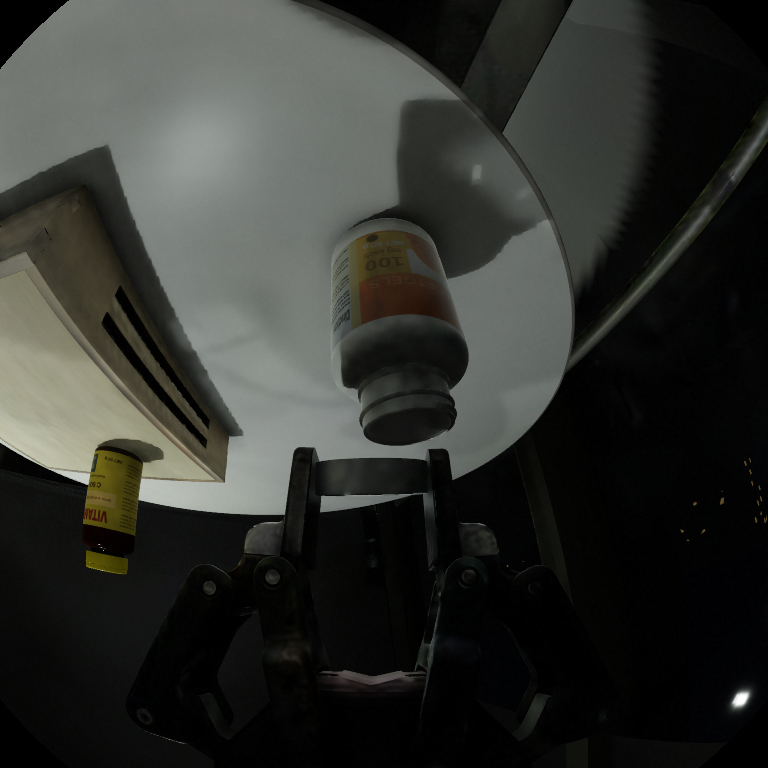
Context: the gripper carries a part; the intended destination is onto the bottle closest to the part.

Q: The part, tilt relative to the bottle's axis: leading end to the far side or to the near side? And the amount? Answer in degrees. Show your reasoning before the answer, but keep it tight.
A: Leading end at (371, 464)
10 mm back along its center line: (371, 492)
If it were straight, that would be at (373, 491)
The difference has a component of 1.3 px to the far side
At about 0.67 px/mm, that's 1.3 / 0.67 = 1.9 mm
Its tail end leans asin(1.9 / 10) = 11° that way, so its leading end points to the near side
So: 11 deg to the near side
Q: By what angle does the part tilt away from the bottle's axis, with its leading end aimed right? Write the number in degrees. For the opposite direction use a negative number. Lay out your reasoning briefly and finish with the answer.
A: Leading end at (371, 464)
10 mm back along its center line: (371, 492)
If it were straight, that would be at (373, 491)
The difference has a component of 2.3 px left
At about 2.87 px/mm, that's 2.3 / 2.87 = 0.8 mm
Its tail end leans asin(0.8 / 10) = 5° that way, so its leading end points right
So: 5
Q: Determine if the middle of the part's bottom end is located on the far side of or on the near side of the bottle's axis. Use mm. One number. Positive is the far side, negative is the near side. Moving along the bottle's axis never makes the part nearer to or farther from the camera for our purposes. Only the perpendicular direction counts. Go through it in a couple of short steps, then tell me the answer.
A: Leading end at (371, 464), bottle at (409, 429)
Gap along the axis ≈ 12.6 mm
Pushed straight on, it lands at (368, 432)
Its miss has a component of 1.5 px to the near side
Scale that way ≈ 1.05 px/mm
Offset = 1.5 / 1.05 = 1.4 mm
So: -1.4
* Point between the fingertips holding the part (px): (371, 459)
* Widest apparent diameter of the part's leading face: 114 px
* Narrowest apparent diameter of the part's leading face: 12 px
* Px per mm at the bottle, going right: 2.7
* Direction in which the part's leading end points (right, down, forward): [-0.02, -0.94, 0.33]
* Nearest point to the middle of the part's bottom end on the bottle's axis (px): (413, 461)
